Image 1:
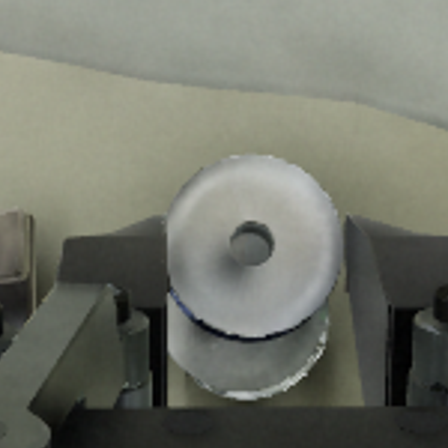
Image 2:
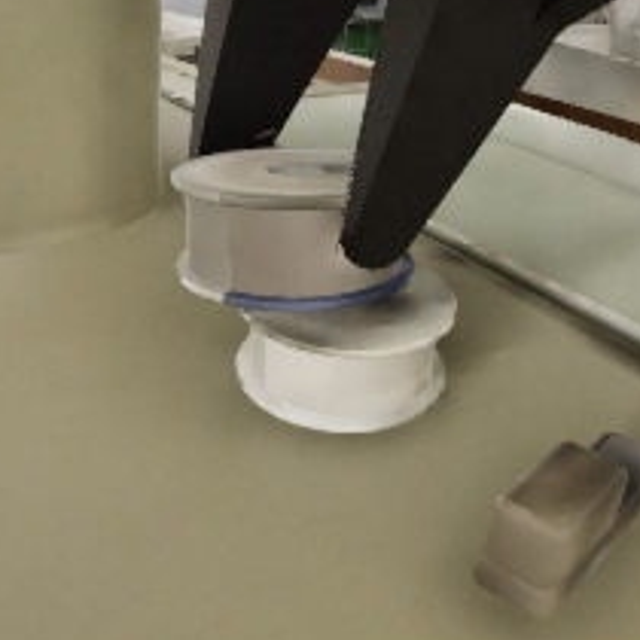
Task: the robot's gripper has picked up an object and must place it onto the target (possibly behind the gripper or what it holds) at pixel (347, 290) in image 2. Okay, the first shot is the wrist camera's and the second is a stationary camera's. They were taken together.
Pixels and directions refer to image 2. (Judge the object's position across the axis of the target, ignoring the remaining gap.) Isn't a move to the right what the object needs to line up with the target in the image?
Yes

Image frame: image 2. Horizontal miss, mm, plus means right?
-6.0 mm

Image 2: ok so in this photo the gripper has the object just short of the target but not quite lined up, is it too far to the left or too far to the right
too far to the left

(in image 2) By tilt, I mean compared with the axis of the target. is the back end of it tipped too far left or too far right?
left

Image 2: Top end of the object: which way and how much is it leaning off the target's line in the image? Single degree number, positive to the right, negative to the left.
-2.6°

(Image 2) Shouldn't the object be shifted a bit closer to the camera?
No

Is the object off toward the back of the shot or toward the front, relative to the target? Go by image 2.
Toward the front

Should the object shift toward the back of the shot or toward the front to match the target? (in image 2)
Toward the back

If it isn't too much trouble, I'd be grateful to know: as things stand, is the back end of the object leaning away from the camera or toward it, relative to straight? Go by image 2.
Away
